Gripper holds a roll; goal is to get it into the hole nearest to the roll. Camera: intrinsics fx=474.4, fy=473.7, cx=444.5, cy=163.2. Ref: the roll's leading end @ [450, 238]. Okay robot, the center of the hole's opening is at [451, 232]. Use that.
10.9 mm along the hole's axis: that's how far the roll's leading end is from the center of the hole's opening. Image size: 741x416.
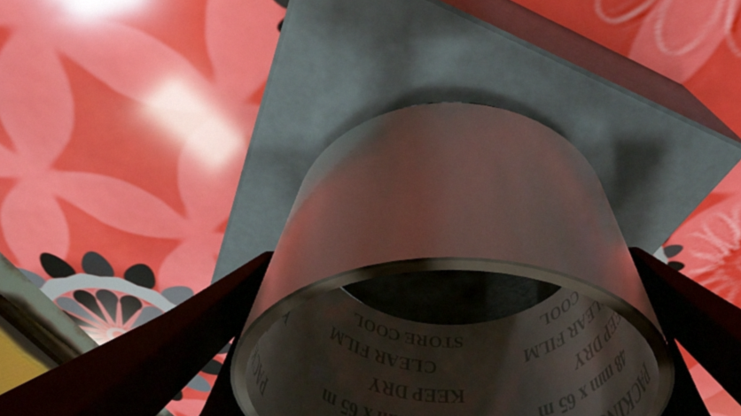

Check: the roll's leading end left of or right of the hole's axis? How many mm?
0 mm

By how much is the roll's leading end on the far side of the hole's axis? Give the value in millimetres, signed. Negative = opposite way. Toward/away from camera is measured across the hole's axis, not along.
-7

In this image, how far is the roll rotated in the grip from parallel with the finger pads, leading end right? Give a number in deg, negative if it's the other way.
-0.3

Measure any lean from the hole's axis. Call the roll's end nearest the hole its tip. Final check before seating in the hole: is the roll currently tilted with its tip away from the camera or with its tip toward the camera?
It is tilted with its tip 4.5° toward the camera.

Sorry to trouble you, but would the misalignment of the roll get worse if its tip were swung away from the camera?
No

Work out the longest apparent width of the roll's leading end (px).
311 px

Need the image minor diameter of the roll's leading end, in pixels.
226 px

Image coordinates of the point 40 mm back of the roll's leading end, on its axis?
[451, 380]

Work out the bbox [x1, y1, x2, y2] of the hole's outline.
[307, 102, 595, 326]

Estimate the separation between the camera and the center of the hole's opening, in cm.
14.2 cm

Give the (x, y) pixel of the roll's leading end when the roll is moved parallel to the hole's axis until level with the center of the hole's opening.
[450, 213]

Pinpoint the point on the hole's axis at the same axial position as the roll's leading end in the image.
[450, 257]
